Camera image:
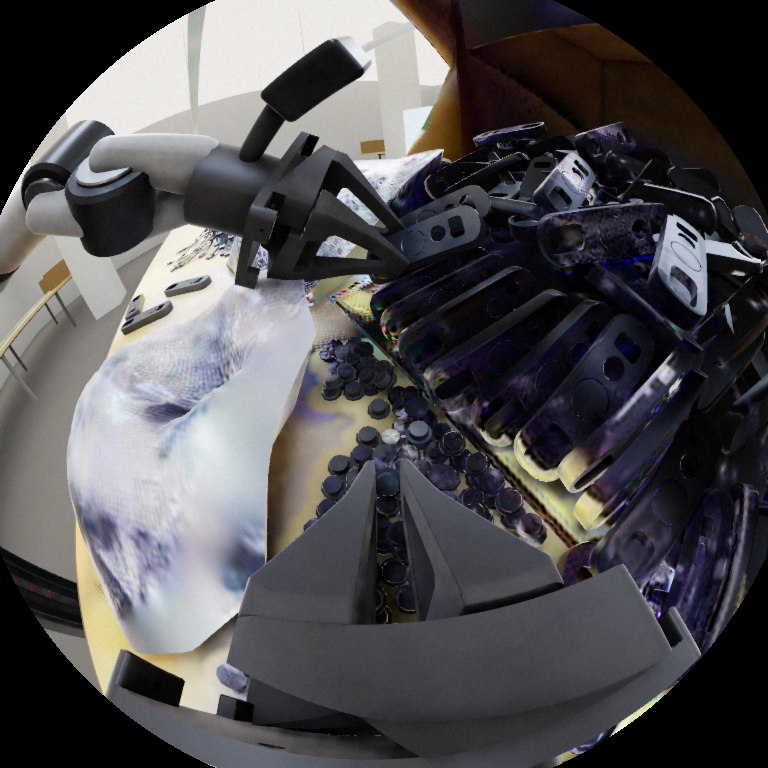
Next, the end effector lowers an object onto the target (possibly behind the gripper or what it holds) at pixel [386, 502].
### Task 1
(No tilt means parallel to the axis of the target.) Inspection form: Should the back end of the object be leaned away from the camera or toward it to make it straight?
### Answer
The back end should be leaned 37° away from the camera.

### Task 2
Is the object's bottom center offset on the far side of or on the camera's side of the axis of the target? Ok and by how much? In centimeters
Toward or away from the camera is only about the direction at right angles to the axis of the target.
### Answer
0.65 cm to the far side
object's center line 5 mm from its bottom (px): [388, 485]
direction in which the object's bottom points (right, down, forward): [-0.03, 0.12, 0.99]
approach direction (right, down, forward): [0.09, 0.68, 0.73]
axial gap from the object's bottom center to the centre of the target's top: 0.65 cm
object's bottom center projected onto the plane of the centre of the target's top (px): [388, 488]
